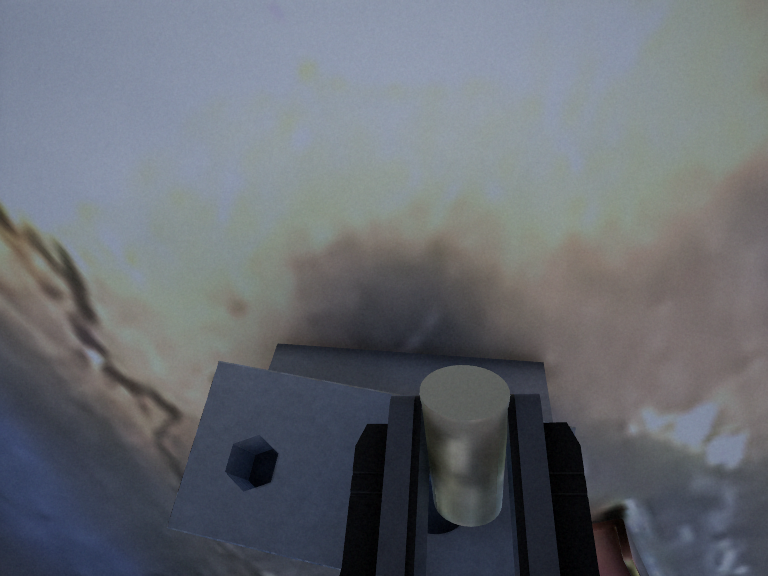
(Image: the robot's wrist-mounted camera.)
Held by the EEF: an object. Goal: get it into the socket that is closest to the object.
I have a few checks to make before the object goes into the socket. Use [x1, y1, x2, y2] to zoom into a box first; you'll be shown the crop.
[310, 296, 590, 576]
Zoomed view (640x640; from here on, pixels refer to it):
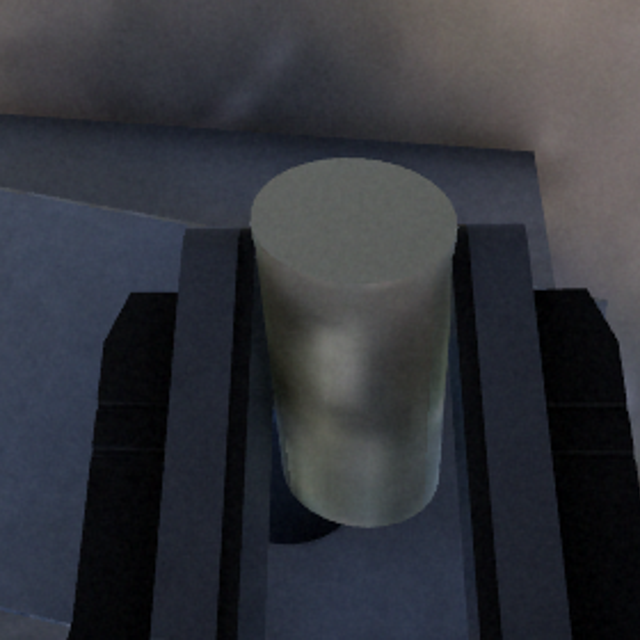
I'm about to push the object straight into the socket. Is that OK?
No. Swing the object's tail end 28 deg toward the bottom of the picture, pivoting on its leading end. Move the object 9.9 mm to the left and 2.8 mm toward the top of the picture. Then guide it straight in.
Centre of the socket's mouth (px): (282, 471)
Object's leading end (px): (360, 470)
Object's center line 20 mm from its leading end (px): (357, 352)
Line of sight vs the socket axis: 5 deg
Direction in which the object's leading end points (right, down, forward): [0.09, 0.77, 0.63]
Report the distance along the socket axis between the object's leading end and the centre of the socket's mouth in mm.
Unclear from nearly end-on: about 29 to 51 mm. A look from the side would help.
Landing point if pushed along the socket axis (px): (362, 494)
